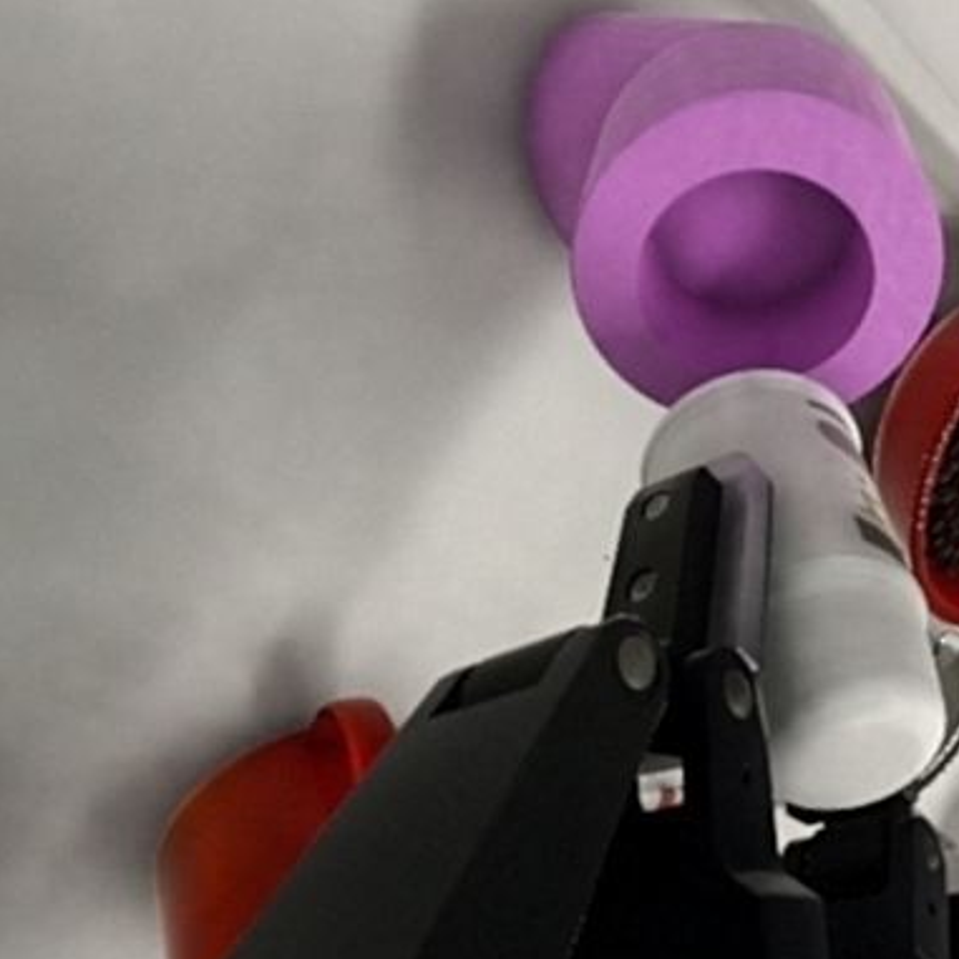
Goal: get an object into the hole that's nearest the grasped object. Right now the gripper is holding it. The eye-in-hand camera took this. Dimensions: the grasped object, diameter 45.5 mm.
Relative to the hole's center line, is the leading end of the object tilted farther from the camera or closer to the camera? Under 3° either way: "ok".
farther

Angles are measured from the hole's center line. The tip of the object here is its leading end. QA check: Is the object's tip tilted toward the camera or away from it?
The tip is tilted 6.3° away from the camera.

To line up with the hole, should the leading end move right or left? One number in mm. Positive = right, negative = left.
+2.3

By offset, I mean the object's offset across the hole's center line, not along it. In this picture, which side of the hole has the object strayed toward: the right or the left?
It has strayed toward the left.
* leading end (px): (750, 467)
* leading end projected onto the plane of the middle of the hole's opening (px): (748, 408)
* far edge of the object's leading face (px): (755, 549)

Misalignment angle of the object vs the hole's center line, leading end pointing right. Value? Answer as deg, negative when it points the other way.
-11.1

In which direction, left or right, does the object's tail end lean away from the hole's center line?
right

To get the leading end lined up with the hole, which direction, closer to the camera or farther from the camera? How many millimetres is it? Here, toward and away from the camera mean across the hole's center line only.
30.1 mm closer
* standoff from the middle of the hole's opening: 19.4 mm
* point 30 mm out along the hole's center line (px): (759, 378)
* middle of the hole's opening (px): (755, 287)
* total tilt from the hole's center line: 12.7°
